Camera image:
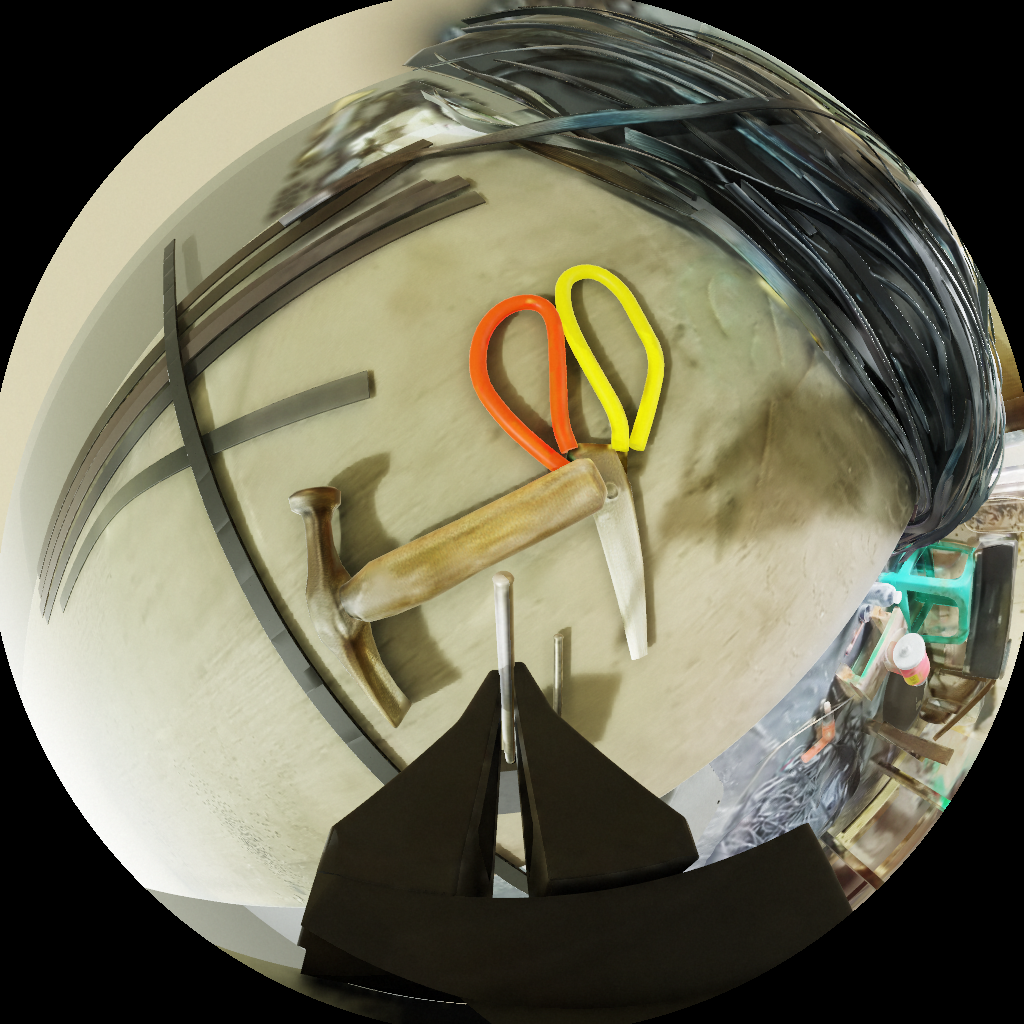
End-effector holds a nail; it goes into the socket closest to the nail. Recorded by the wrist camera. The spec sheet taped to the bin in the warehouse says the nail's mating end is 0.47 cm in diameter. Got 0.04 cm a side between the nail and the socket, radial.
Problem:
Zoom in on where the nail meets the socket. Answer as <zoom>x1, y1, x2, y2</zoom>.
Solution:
<zoom>470, 690, 590, 810</zoom>
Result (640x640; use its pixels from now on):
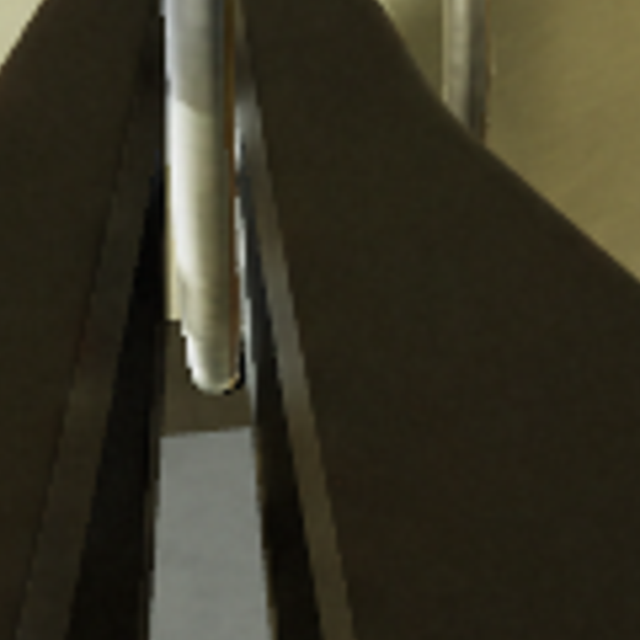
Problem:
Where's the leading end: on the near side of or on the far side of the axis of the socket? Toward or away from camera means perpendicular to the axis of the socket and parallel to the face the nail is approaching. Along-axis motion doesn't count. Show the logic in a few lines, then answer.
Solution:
Leading end at (215, 373), socket at (218, 370)
Gap along the axis ≈ 10.6 mm
Pushed straight in, it lands at (217, 453)
Its miss has a component of 82.5 px to the near side
Scale that way ≈ 8.61 px/mm
Offset = 82.5 / 8.61 = 9.6 mm
Final answer: Near side
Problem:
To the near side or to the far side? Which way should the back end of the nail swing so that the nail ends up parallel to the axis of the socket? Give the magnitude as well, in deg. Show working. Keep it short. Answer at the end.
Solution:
Leading end at (215, 373)
30 mm back along its center line: (206, 182)
If it were straight, that would be at (208, 98)
The difference has a component of 72.8 px to the near side
At about 9.42 px/mm, that's 72.8 / 9.42 = 7.7 mm
Its back end leans asin(7.7 / 30) = 15° that way, so its leading end points to the far side
Final answer: 15 degrees to the far side
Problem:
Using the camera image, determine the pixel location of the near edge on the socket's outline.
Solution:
(219, 393)
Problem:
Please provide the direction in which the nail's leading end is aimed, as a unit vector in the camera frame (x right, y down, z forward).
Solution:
[0.02, 0.91, 0.42]
